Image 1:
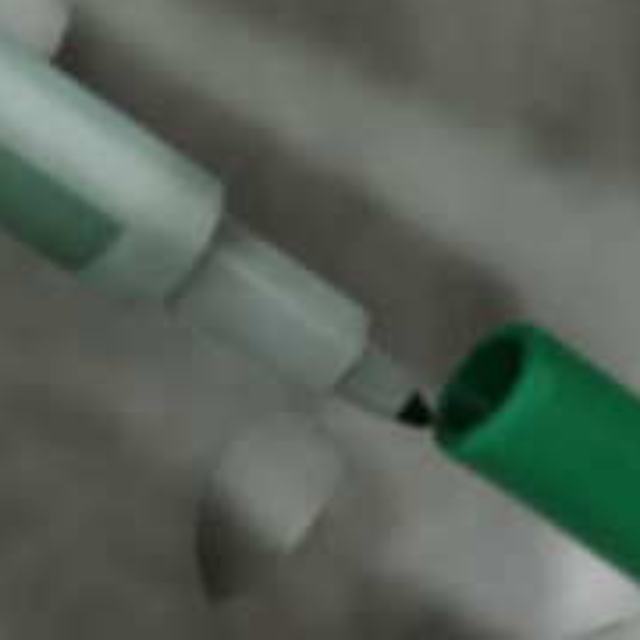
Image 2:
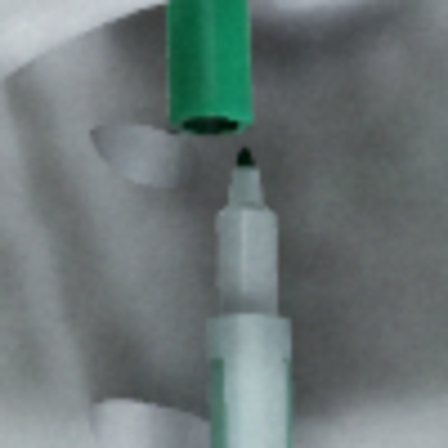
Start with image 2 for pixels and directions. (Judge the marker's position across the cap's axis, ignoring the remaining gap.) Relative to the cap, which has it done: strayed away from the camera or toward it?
away

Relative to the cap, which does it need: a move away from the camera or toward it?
toward

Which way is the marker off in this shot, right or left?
It's off to the right.

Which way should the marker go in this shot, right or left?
It should go left.

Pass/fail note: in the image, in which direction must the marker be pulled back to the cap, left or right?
Left
